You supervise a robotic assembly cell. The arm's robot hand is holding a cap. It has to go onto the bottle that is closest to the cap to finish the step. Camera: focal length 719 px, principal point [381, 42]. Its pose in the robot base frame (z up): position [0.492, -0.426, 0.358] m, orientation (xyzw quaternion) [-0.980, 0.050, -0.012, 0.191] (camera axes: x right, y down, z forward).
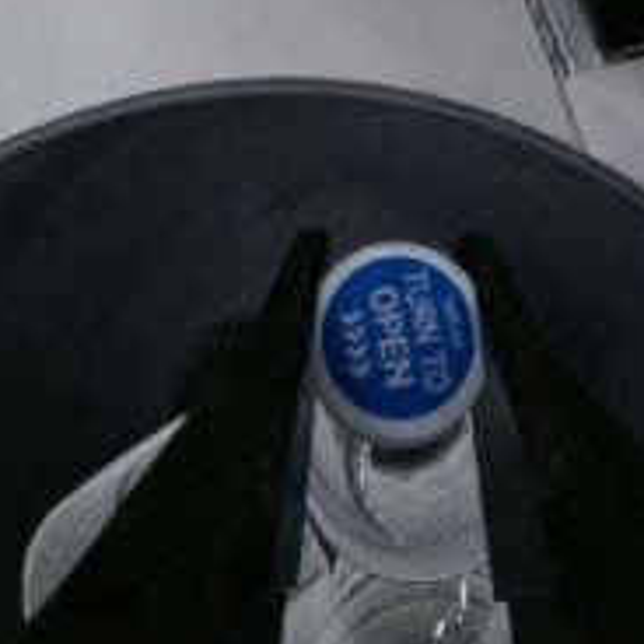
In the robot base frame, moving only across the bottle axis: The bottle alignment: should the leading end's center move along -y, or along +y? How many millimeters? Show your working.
Move right ≈ 5.9 mm, along [0.99, -0.10, 0.00]
Move down in the image ≈ 19.2 mm, along [-0.10, -0.99, 0.00]
y: 5.9 × -0.1 + 19.2 × -0.99 = -19.6 mm
Answer: 19.6 mm -y
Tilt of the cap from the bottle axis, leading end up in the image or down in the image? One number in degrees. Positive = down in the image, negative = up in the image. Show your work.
Leading end at [395, 349]
10 mm back along its center line: [397, 340]
If it were straight, that would be at [396, 350]
The difference has a component of 10.5 px up in the image
At about 6.54 px/mm, that's 10.5 / 6.54 = 1.6 mm
Its rear end leans asin(1.6 / 10) = 9° that way, so its leading end points down in the image
Answer: +9
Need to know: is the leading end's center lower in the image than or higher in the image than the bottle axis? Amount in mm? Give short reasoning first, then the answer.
Leading end at [395, 349], bottle at [428, 466]
Gap along the axis ≈ 7.0 mm
Pushed straight on, it lands at [394, 348]
Its miss has a component of 117.9 px up in the image
Scale that way ≈ 6.13 px/mm
Offset = 117.9 / 6.13 = 19.2 mm
Answer: 19.2 mm higher
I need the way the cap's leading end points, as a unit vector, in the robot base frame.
[-0.03, -0.16, -0.99]
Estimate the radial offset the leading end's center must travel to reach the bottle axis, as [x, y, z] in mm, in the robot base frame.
[3.9, -19.8, 0.0]
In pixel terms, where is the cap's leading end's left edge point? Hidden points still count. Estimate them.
[308, 349]
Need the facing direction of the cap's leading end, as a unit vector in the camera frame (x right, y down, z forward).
[-0.02, 0.52, 0.85]
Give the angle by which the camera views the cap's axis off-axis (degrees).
8
